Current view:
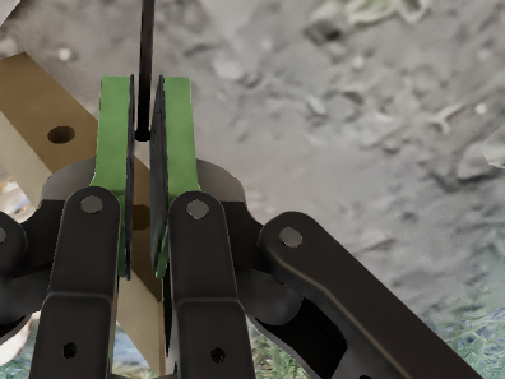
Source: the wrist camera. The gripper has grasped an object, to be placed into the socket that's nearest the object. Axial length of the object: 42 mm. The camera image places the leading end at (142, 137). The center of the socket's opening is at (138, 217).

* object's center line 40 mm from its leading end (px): (148, 1)
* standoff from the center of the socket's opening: 31.0 mm
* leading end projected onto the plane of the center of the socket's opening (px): (145, 216)
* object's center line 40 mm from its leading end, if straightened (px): (137, 10)
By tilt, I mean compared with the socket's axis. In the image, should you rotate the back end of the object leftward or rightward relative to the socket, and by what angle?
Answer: Leftward, 4°
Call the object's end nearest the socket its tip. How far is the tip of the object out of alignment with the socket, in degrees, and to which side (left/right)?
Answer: 4 degrees, left
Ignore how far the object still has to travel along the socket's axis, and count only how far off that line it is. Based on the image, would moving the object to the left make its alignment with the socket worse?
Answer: No
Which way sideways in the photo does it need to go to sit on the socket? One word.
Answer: left
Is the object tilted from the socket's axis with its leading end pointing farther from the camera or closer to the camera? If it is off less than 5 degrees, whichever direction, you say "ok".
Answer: closer
